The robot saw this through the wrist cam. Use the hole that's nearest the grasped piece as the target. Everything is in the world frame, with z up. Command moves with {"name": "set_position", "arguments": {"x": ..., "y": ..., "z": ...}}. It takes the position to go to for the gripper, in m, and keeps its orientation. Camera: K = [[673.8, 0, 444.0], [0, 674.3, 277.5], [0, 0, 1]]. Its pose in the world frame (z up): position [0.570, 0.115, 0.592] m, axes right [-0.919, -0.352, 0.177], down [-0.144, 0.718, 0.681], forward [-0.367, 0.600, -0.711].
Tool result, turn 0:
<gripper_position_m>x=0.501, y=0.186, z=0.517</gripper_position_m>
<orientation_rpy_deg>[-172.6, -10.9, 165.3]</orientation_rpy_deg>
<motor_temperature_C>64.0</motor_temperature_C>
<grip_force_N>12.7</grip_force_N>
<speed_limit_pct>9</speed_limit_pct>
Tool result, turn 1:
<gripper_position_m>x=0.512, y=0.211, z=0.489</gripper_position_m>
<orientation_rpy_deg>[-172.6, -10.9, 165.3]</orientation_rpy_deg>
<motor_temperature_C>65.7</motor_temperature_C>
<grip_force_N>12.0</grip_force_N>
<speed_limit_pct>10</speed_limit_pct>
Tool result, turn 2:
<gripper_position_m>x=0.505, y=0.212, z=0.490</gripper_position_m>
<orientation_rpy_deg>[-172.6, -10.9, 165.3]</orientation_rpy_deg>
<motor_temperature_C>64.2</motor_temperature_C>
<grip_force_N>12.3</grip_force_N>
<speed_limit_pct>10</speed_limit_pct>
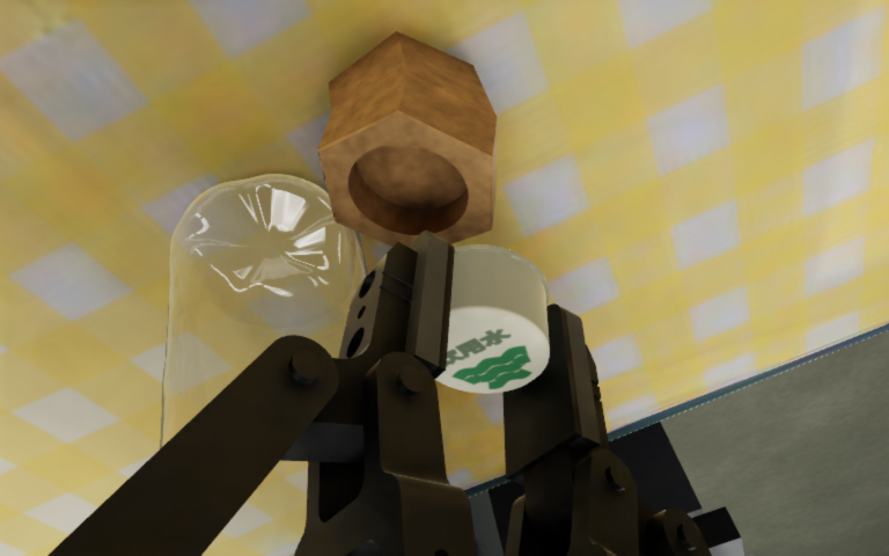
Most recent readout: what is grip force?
12.3 N
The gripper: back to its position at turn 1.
{"name": "set_position", "arguments": {"x": 0.512, "y": 0.211, "z": 0.489}}
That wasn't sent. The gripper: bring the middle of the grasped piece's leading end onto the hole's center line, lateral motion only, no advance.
{"name": "set_position", "arguments": {"x": 0.525, "y": 0.219, "z": 0.483}}
